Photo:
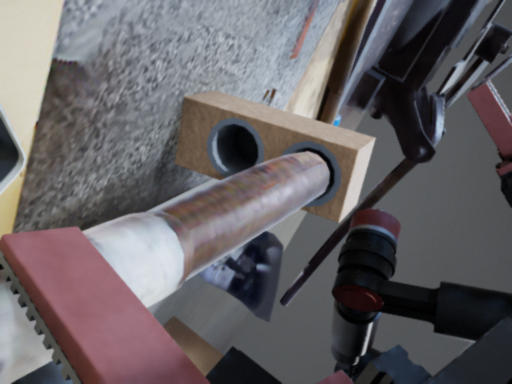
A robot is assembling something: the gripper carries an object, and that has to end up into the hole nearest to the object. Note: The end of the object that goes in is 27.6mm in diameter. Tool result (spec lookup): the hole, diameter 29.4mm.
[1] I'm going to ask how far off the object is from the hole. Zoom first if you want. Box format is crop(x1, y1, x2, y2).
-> crop(180, 90, 370, 280)
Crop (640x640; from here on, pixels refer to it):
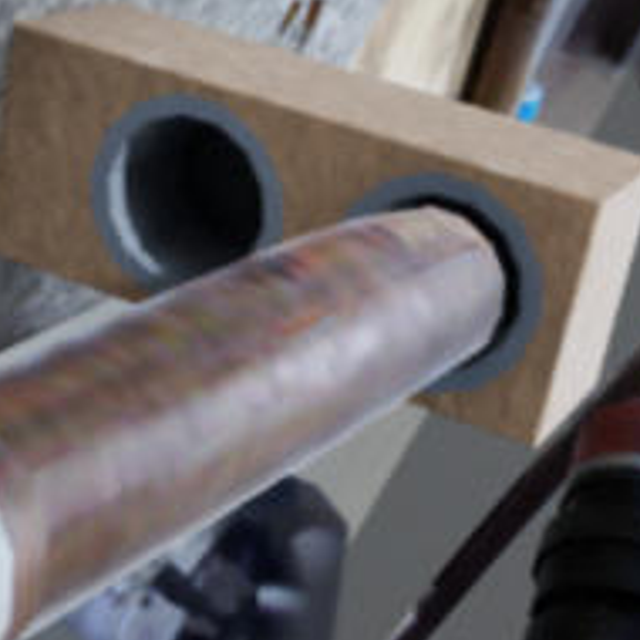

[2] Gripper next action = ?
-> Swing the object's tail end 2° to the right and 3° toward the bottom of the picture, pivoting on its leading end. Then slide it straight in.

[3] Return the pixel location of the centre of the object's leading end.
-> [428, 286]

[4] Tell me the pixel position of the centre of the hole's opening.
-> [432, 284]

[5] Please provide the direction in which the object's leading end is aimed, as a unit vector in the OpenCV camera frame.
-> [0.45, -0.20, 0.87]

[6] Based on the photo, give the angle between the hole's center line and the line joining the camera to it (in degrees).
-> 24

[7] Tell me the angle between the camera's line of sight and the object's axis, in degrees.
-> 24

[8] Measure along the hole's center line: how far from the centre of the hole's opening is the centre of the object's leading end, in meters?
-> 0.0023 m

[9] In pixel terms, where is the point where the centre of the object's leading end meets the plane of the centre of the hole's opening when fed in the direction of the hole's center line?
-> [433, 283]

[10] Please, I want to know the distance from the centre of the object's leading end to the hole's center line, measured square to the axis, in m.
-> 0.0002
